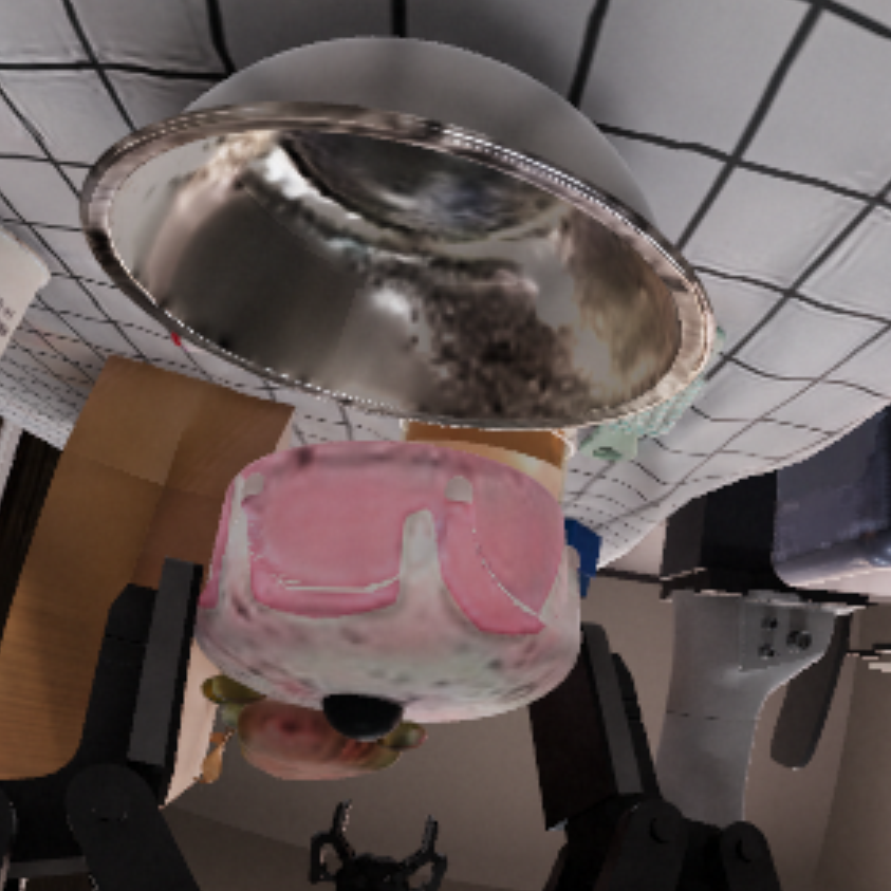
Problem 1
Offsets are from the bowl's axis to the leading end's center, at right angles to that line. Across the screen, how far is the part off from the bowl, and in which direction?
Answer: 11.9 mm to the right

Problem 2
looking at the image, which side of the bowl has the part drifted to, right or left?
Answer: right

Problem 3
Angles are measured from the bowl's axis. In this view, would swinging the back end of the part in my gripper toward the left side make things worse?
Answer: No

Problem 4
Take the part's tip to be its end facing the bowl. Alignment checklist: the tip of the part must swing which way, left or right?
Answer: right

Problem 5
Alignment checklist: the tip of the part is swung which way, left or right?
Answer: left

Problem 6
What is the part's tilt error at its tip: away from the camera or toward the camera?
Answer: The tip is off by 13° away from the camera.

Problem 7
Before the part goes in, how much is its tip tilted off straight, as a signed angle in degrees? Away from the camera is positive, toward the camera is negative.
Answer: +13°
